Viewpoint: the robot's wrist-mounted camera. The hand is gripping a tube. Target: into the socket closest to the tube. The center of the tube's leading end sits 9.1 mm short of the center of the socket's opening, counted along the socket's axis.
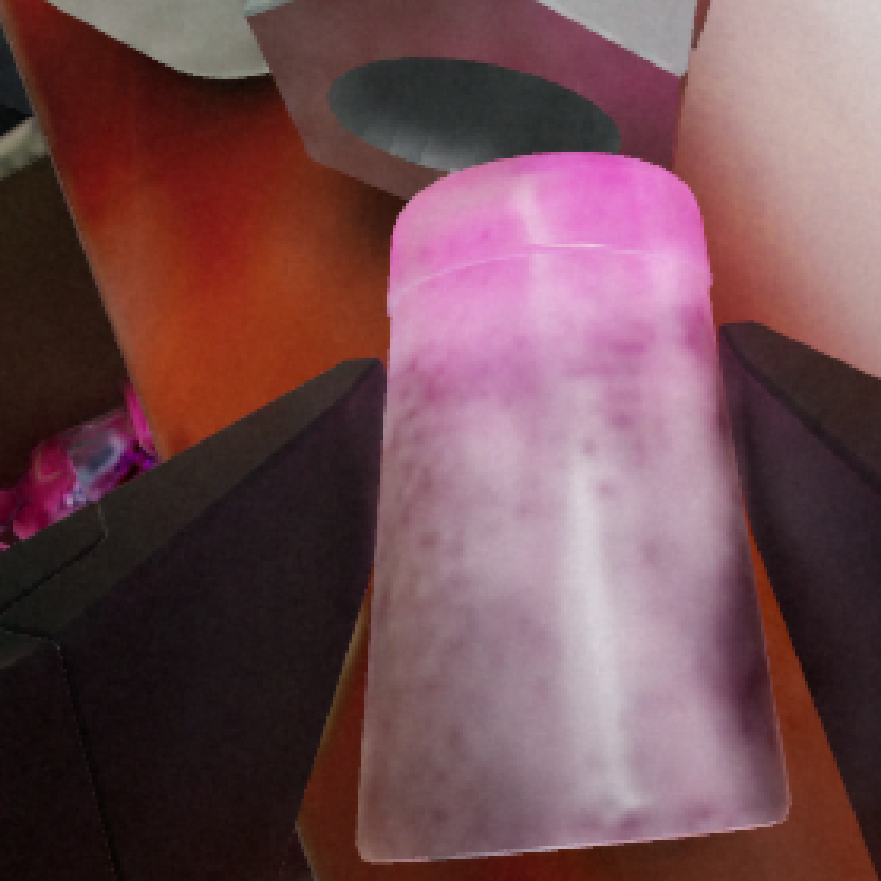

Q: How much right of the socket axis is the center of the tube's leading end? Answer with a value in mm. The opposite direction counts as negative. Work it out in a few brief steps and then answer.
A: Leading end at (545, 193), socket at (471, 123)
Gap along the axis ≈ 9.1 mm
Pushed straight in, it lands at (559, 135)
Its miss has a component of 87.7 px right
Scale that way ≈ 7.57 px/mm
Offset = 87.7 / 7.57 = 11.6 mm
=> 11.6

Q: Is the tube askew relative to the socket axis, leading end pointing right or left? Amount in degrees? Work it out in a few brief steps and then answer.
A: Leading end at (545, 193)
50 mm back along its center line: (567, 656)
If it were straight, that would be at (430, 649)
The difference has a component of 130.0 px right
At about 10.88 px/mm, that's 130.0 / 10.88 = 11.9 mm
Its tail end leans asin(11.9 / 50) = 14° that way, so its leading end points left
=> Left, 14 degrees

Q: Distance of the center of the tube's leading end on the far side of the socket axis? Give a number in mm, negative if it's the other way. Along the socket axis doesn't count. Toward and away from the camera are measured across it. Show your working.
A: Leading end at (545, 193), socket at (471, 123)
Gap along the axis ≈ 9.1 mm
Pushed straight in, it lands at (559, 135)
Its miss has a component of 12.9 px towards the camera
Scale that way ≈ 4.25 px/mm
Offset = 12.9 / 4.25 = 3.0 mm
=> -3.0

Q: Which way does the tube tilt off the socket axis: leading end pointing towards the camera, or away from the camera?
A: Away
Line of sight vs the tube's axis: 57 degrees
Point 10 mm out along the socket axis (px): (451, 186)
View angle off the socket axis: 56 degrees
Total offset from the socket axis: 12.0 mm
